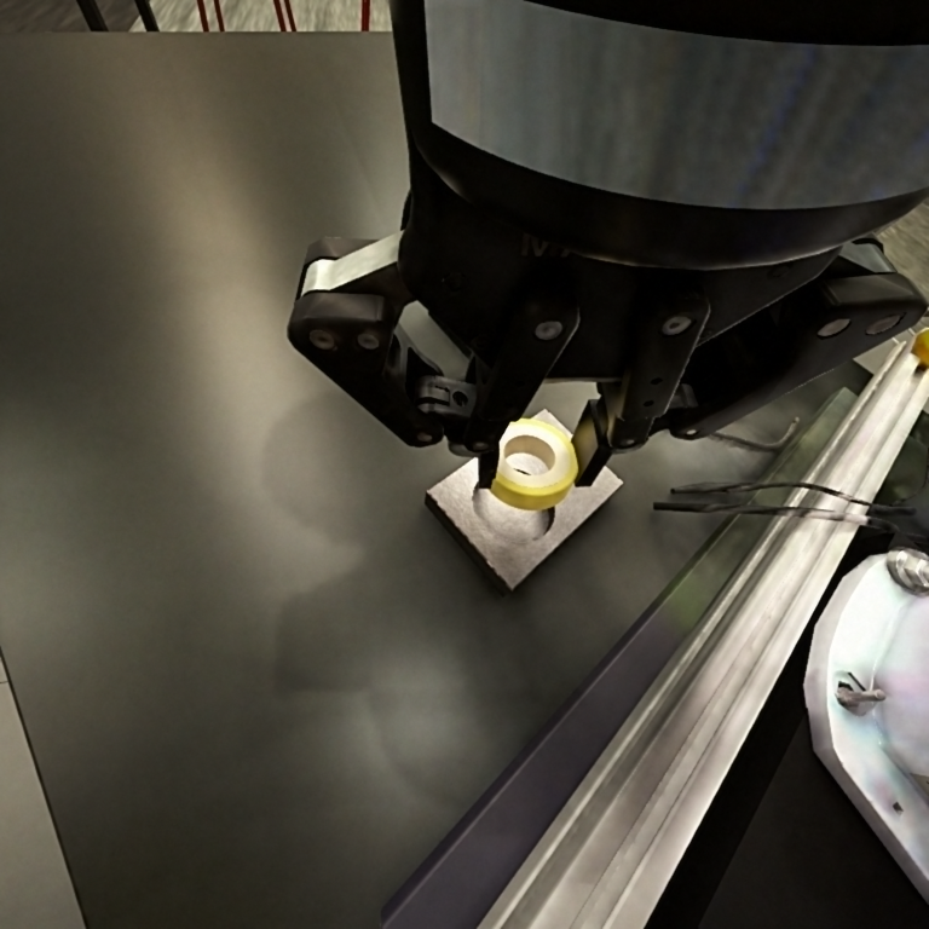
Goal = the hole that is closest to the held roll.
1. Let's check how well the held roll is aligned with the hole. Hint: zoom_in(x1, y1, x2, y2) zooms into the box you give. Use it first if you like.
zoom_in(410, 410, 620, 620)
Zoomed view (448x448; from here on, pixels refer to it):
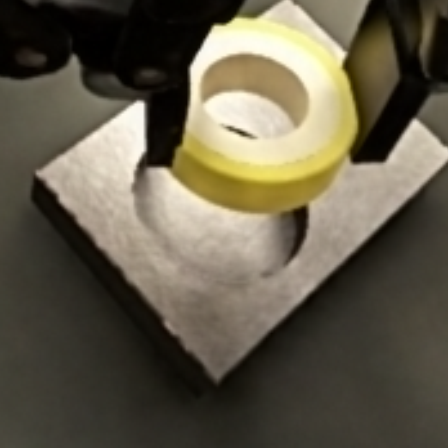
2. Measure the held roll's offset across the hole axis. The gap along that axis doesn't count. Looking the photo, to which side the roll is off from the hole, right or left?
Left
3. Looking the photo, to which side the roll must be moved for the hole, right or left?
Right
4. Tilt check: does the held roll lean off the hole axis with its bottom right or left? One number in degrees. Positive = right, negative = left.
8
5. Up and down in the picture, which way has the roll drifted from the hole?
Up
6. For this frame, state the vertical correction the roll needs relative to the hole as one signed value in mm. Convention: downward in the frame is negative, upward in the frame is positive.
-4 mm
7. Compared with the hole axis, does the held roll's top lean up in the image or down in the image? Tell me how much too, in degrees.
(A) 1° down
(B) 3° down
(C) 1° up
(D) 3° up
D
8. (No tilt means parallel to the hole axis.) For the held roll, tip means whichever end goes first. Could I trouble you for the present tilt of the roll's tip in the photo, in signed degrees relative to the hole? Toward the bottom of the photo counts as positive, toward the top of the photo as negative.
+3°
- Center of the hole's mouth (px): x=221, y=198
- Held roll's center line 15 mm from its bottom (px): x=256, y=94
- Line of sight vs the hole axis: 28°
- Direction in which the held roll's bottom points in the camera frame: [-0.02, 0.53, 0.85]
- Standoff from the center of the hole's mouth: 28 mm
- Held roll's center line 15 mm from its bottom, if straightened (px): x=266, y=98
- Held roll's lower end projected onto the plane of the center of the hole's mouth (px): x=211, y=183
